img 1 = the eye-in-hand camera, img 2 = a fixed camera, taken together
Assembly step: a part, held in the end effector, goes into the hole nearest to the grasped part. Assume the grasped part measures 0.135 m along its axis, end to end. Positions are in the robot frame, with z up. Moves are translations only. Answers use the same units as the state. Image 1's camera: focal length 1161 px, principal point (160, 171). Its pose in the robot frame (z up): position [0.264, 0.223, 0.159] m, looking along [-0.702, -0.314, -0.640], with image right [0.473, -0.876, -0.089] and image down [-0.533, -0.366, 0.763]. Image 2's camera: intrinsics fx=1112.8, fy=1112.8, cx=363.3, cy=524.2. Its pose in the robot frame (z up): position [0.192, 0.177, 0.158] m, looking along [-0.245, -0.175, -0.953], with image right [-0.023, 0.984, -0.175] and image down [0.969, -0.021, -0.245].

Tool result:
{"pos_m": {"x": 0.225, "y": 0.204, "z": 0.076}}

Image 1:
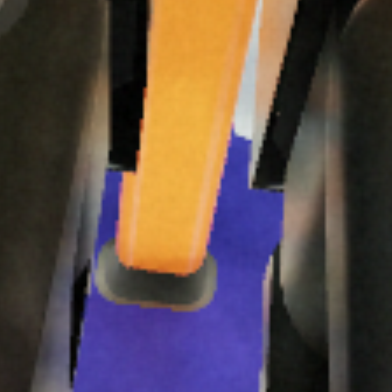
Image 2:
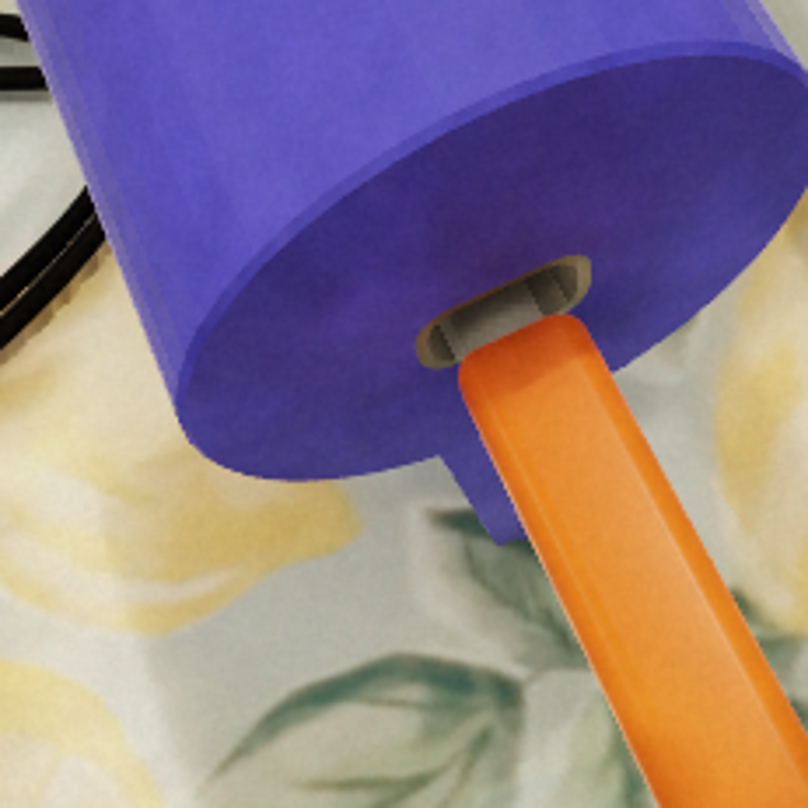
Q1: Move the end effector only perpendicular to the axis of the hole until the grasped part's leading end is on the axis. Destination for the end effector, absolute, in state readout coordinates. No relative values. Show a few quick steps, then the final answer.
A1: Now at {"x": 0.225, "y": 0.204, "z": 0.076}
Move by {"x": 0.000, "y": 0.000, "z": 0.001}
x: 0.225 + 0.000 = 0.225
y: 0.204 + 0.000 = 0.204
z: 0.076 + 0.001 = 0.077
Final answer: {"x": 0.225, "y": 0.204, "z": 0.077}
